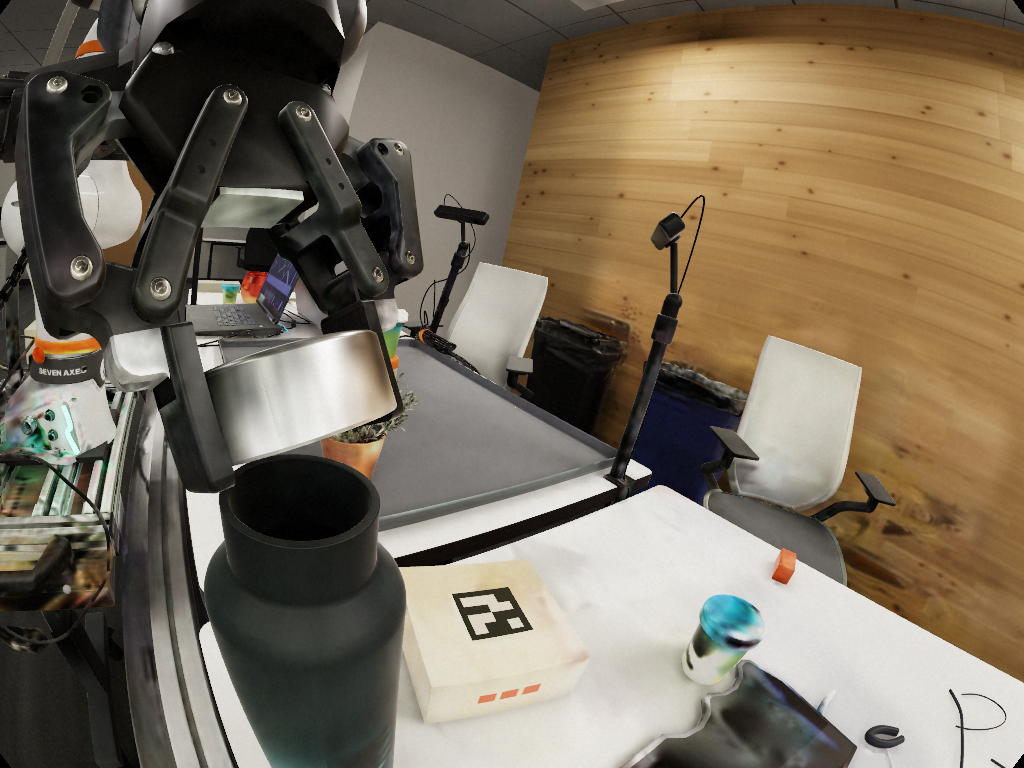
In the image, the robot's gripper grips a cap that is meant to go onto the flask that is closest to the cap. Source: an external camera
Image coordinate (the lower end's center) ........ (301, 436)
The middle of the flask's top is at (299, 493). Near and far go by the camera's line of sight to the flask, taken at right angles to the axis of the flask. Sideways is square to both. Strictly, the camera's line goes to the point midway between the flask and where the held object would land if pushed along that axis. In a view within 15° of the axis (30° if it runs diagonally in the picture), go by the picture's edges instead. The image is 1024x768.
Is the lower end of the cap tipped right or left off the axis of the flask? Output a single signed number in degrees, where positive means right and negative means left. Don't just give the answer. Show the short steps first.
Lower end at (301, 436)
20 mm back along its center line: (280, 365)
If it were straight, that would be at (304, 366)
The difference has a component of 24.2 px left
At about 3.65 px/mm, that's 24.2 / 3.65 = 6.6 mm
Its rear end leans asin(6.6 / 20) = 19° that way, so its lower end points right
=> 19
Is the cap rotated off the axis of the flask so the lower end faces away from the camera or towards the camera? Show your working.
If it were straight, the cap would be seen about 63° from end-on
It's seen about 86° from end-on
Its rear end leans 86 - 63 = 23° away from the camera, so its lower end points towards the camera
=> Towards
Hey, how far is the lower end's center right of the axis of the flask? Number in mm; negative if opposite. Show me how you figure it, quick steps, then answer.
Lower end at (301, 436), flask at (299, 493)
Gap along the axis ≈ 18.5 mm
Pushed straight on, it lands at (301, 493)
Its miss has a component of 1.7 px right
Scale that way ≈ 3.33 px/mm
Offset = 1.7 / 3.33 = 0.5 mm
=> 0.5
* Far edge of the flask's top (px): (299, 453)
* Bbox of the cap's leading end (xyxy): [205, 406, 397, 470]
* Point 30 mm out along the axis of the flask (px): (300, 397)
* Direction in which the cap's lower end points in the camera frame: [0.26, 0.96, 0.09]
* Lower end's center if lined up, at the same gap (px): (299, 436)
